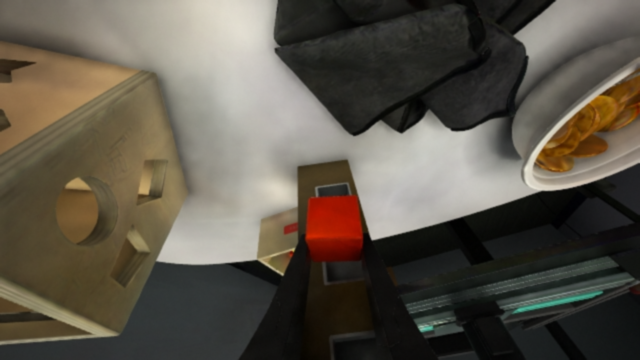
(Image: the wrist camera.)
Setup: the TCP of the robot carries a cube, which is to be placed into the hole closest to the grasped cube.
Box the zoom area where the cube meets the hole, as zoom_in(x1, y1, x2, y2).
zoom_in(290, 210, 410, 330)
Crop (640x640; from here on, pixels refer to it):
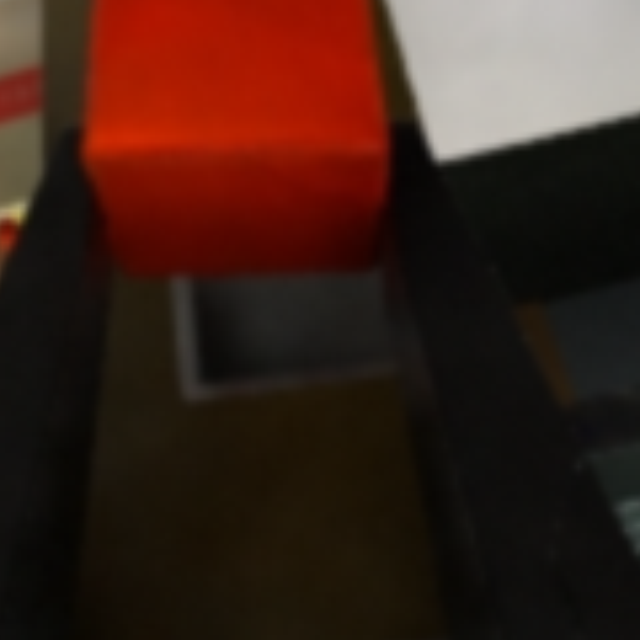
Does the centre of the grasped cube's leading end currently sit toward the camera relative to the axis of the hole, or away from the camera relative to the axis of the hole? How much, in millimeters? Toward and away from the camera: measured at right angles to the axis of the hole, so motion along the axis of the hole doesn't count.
0.5 mm toward
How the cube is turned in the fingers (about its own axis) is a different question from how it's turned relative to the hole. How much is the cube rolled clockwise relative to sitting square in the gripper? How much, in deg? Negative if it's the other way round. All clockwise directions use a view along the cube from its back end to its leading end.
0
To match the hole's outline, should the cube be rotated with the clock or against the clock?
against
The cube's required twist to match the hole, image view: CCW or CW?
CCW
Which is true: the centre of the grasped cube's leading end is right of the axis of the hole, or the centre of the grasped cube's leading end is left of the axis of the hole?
left
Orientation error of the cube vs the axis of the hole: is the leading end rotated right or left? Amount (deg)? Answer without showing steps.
0°
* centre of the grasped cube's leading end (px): [244, 162]
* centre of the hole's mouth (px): [291, 260]
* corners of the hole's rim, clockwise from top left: [173, 177], [376, 150], [427, 356], [194, 386]
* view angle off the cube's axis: 28°
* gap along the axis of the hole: 30.7 mm
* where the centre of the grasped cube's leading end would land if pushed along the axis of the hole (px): [256, 265]
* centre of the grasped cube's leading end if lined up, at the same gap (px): [286, 155]
